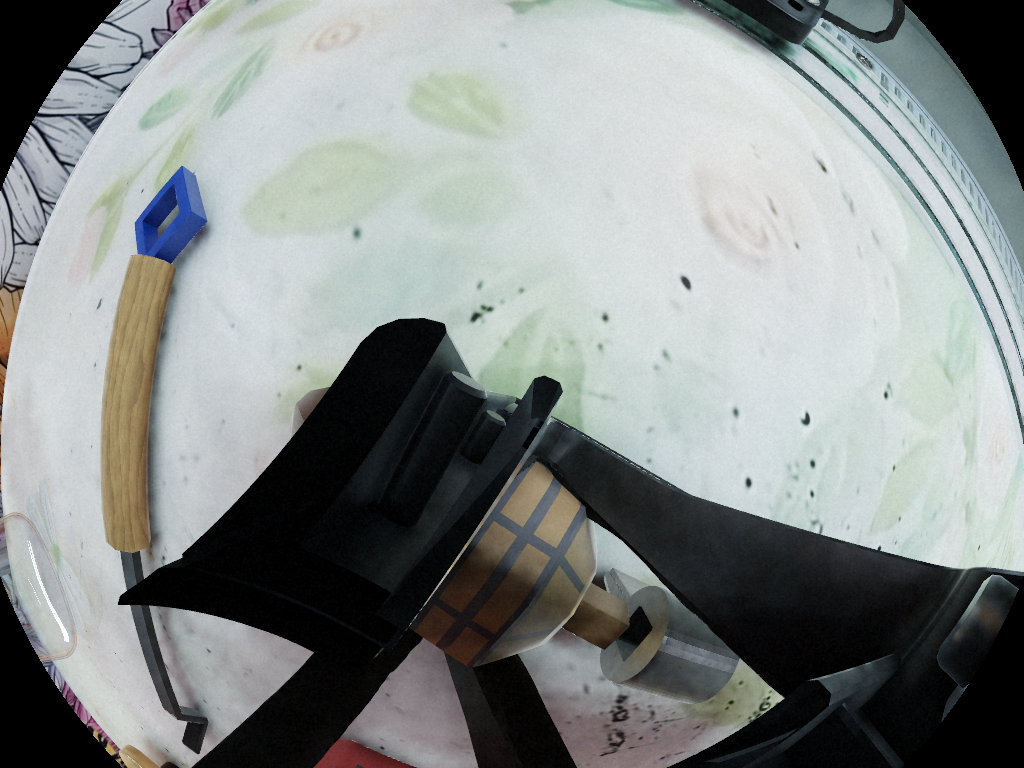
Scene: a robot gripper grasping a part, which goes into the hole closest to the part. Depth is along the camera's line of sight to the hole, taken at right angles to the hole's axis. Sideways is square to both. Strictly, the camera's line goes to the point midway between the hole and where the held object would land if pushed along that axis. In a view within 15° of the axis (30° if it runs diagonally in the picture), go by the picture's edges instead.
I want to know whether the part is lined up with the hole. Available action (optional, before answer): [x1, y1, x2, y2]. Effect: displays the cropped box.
[470, 500, 710, 740]
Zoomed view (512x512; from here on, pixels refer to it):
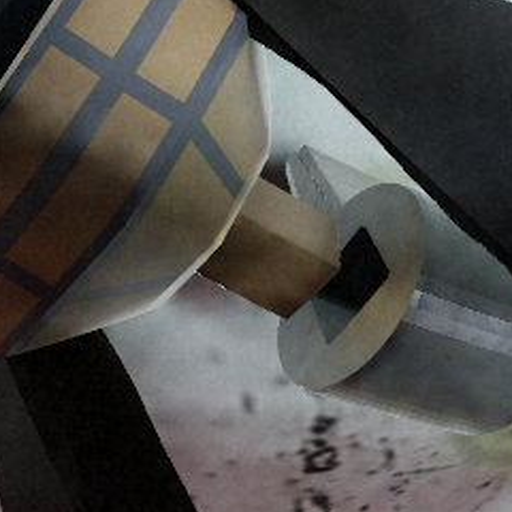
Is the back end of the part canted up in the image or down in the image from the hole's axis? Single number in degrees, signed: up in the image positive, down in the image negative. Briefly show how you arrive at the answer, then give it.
Leading end at (314, 270)
20 mm back along its center line: (109, 153)
If it were straight, that would be at (102, 172)
The difference has a component of 20.9 px up in the image
At about 12.64 px/mm, that's 20.9 / 12.64 = 1.7 mm
Its back end leans asin(1.7 / 20) = 5° that way, so its leading end points down in the image
Answer: 5
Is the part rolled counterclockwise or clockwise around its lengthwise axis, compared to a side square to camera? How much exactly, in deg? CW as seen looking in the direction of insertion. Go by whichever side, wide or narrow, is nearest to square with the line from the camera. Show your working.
Across its leading end, its midline runs from (288, 296) to (341, 243)
Square to the camera, that would run from (291, 306) to (336, 234)
So it's rolled about 32° clockwise
Answer: 32 degrees clockwise
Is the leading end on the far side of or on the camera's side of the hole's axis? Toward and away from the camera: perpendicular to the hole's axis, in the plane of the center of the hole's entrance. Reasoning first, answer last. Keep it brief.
Leading end at (314, 270), hole at (346, 283)
Gap along the axis ≈ 2.0 mm
Pushed straight in, it lands at (333, 278)
Its miss has a component of 14.2 px away from the camera
Scale that way ≈ 6.09 px/mm
Offset = 14.2 / 6.09 = 2.3 mm
Answer: far side
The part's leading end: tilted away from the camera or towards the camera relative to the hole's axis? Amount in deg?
6 degrees towards
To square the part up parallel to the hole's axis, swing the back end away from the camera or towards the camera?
towards
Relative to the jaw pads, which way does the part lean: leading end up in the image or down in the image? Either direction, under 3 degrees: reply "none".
none
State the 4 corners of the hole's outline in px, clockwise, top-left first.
(363, 222), (390, 274), (327, 347), (307, 291)
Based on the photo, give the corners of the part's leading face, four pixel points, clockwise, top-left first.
(339, 219), (342, 268), (287, 322), (289, 272)
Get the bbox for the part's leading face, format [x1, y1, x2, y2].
[287, 219, 342, 322]
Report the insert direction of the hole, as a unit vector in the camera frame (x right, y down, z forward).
[0.86, 0.51, -0.05]
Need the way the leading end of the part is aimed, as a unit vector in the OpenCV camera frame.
[0.83, 0.52, -0.19]
